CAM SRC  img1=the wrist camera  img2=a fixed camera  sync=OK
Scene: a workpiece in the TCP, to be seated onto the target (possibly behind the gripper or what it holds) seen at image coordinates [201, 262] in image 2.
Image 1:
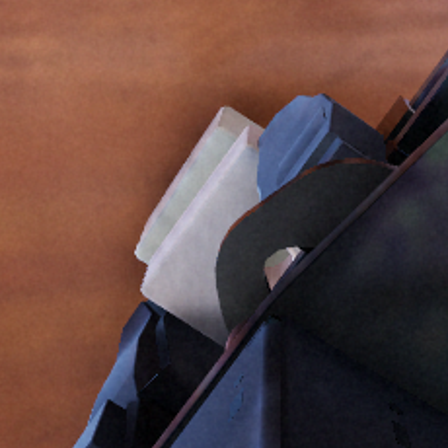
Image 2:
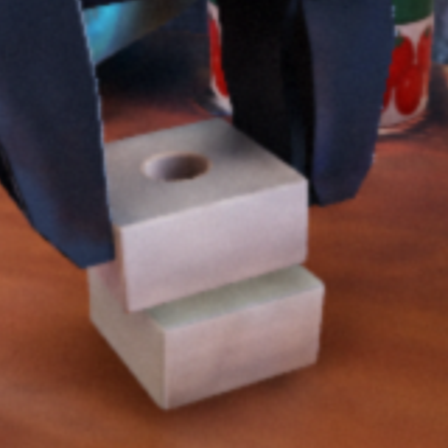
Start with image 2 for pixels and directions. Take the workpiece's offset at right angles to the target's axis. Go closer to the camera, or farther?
Closer.

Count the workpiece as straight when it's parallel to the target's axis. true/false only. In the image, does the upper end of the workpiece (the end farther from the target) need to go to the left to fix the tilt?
false

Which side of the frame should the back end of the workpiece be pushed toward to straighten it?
Right

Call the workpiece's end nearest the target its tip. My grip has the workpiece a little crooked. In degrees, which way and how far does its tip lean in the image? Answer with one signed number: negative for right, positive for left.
-3°

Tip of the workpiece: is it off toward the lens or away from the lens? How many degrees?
Away from the lens, 2°

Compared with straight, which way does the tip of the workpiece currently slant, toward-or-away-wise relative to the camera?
Away from the camera

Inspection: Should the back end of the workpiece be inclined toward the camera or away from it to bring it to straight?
The back end should be inclined 2° away from the camera.

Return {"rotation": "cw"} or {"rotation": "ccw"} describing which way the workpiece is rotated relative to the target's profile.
{"rotation": "cw"}

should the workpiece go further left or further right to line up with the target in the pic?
further right
